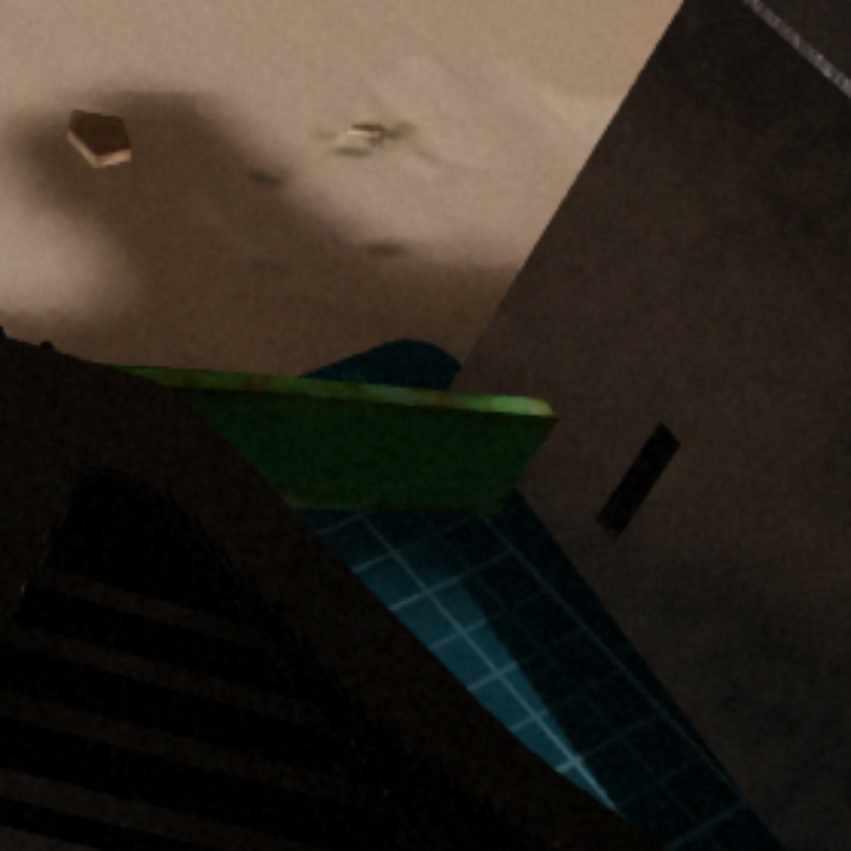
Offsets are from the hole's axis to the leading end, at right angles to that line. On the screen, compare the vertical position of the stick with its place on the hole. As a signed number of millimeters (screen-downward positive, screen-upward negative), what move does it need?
+1.6 mm
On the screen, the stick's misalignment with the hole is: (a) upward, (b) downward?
(a) upward
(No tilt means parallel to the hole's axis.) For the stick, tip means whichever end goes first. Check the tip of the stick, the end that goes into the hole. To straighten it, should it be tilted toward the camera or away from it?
Toward the camera
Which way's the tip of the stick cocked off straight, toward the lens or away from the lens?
Away
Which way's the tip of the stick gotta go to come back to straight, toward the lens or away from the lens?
Toward
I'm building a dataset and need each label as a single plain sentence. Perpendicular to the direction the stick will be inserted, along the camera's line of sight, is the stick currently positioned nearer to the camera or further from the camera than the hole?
It is positioned nearer to the camera.
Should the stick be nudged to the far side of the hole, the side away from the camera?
Yes
